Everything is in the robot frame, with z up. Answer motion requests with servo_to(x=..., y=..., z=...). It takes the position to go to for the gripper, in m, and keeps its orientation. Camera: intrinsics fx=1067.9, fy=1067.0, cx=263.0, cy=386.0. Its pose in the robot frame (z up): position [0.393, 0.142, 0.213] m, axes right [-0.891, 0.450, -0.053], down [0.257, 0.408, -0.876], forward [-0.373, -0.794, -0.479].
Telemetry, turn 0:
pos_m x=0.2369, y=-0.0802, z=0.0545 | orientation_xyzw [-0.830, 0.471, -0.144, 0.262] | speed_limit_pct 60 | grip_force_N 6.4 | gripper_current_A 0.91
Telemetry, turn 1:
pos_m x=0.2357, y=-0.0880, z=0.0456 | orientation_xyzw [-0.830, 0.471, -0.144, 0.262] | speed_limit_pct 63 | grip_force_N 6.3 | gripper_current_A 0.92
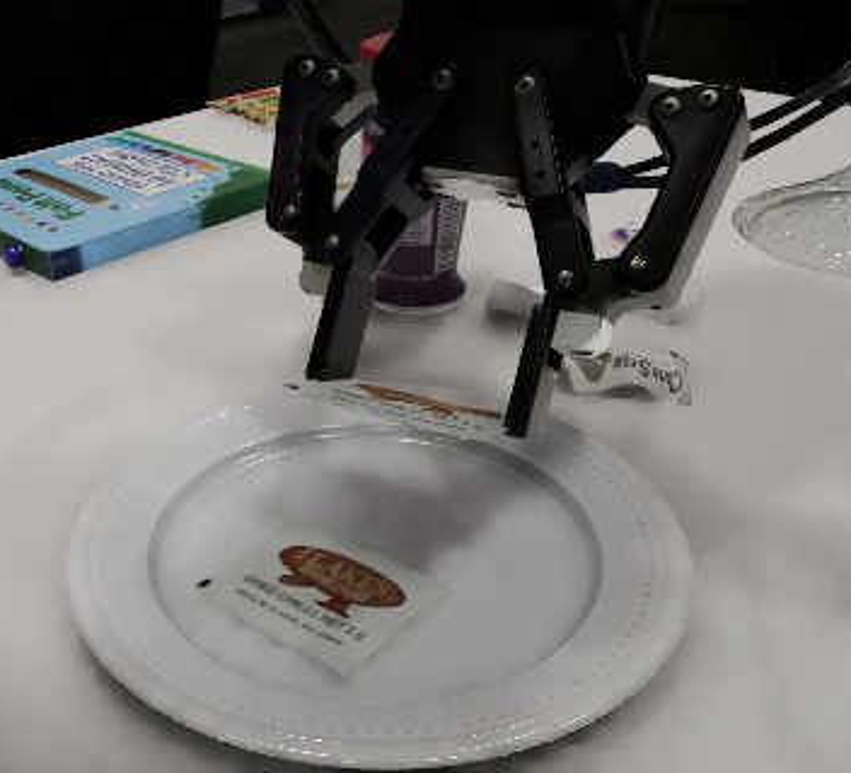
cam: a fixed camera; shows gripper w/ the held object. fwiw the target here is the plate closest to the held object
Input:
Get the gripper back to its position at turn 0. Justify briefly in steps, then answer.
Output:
Now at x=0.2357, y=-0.0880, z=0.0456
Move by x=0.0012, y=0.0078, z=0.0089
x: 0.2357 + 0.0012 = 0.2369
y: -0.0880 + 0.0078 = -0.0802
z: 0.0456 + 0.0089 = 0.0545
=> servo_to(x=0.2369, y=-0.0802, z=0.0545)
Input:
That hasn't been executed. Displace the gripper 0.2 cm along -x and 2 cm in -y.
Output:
servo_to(x=0.2337, y=-0.1080, z=0.0456)
